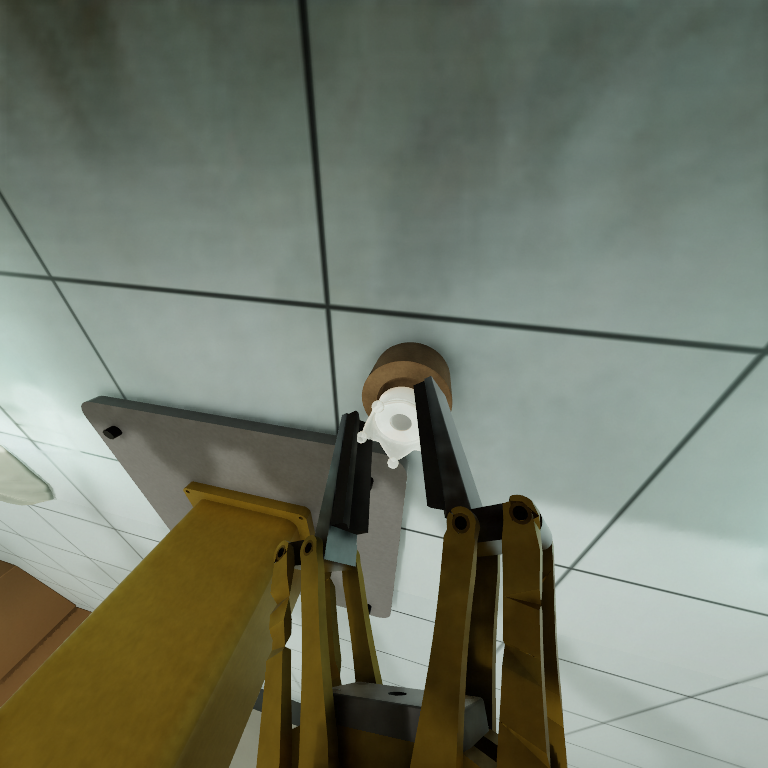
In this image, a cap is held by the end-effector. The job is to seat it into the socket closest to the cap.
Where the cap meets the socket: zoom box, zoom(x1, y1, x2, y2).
zoom(360, 330, 480, 450)
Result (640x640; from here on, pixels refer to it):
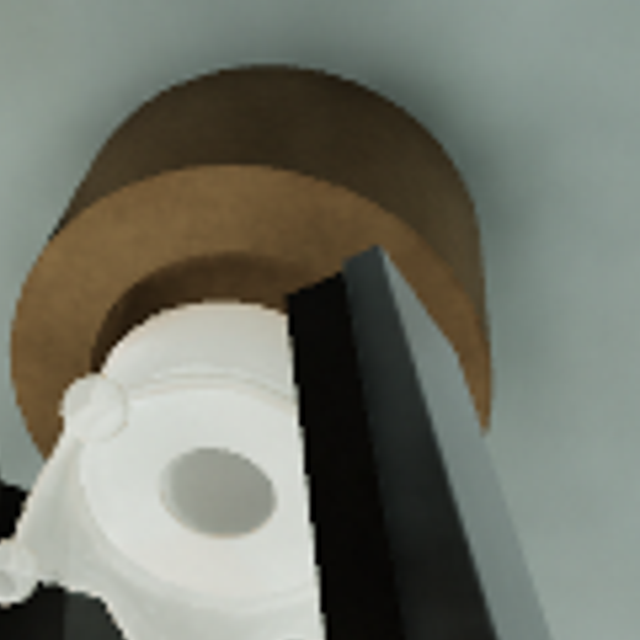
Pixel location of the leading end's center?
x=233, y=425
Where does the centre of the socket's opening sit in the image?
x=241, y=390
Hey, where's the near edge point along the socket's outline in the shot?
x=271, y=256
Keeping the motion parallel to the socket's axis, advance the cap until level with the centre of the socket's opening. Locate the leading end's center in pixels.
x=245, y=370
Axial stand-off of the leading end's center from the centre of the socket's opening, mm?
13.7 mm
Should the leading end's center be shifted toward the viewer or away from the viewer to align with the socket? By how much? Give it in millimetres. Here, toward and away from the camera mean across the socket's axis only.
Away, 3.4 mm
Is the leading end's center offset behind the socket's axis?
No
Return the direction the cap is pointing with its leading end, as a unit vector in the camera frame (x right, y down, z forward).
[0.21, -0.48, 0.85]
